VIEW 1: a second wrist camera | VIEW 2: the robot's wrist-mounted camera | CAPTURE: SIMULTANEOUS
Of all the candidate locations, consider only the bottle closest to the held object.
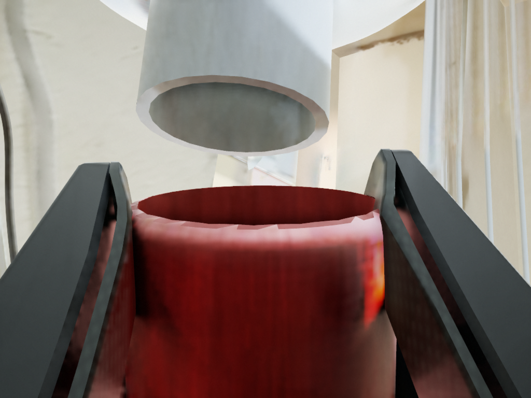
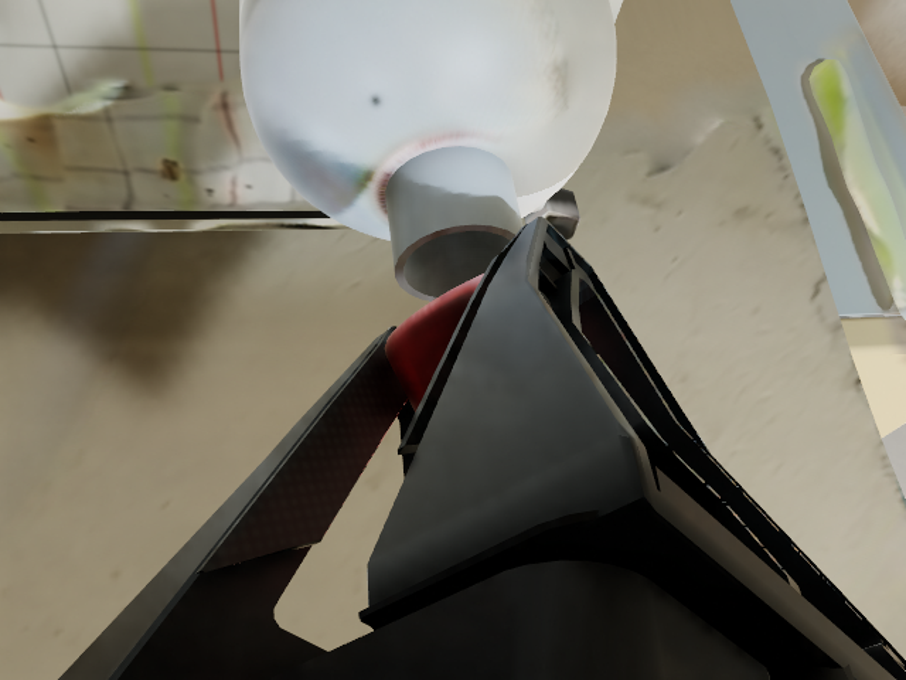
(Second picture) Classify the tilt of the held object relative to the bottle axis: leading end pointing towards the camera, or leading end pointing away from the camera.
towards

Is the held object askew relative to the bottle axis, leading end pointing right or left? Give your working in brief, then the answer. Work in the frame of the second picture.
Leading end at (464, 302)
10 mm back along its center line: (495, 360)
If it were straight, that would be at (473, 360)
The difference has a component of 21.9 px right
At about 6.82 px/mm, that's 21.9 / 6.82 = 3.2 mm
Its back end leans asin(3.2 / 10) = 19° that way, so its leading end points left
So: left

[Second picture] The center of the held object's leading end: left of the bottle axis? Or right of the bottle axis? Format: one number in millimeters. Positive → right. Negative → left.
-0.6

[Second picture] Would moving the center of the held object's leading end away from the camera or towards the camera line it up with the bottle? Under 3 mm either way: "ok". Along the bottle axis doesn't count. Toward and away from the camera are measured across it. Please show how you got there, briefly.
The second picture: leading end at (464, 302), bottle at (462, 267)
The first picture: leading end at (258, 200), bottle at (232, 122)
Let g be the gap along the axis, d the offset away from the second picture's camera, and s the offset to the right in the second picture
s ≈ -0.6 mm
In the second picture it looks 5.3 mm out along the axis: 0.83 g + 0.56 d = 5.3
In the first picture it looks 3.4 mm across the axis (right is positive): -0.54 d + 0.84 s = 3.4
Solving: g = 11.3 mm, d = -7.2 mm
So: away
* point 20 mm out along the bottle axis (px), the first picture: (217, 292)
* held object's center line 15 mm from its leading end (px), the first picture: (260, 339)
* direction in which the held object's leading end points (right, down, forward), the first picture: [-0.01, -0.99, -0.16]
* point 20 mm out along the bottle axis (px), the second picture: (480, 374)
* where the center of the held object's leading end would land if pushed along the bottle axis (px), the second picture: (454, 242)
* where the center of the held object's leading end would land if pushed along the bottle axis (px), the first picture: (265, 101)
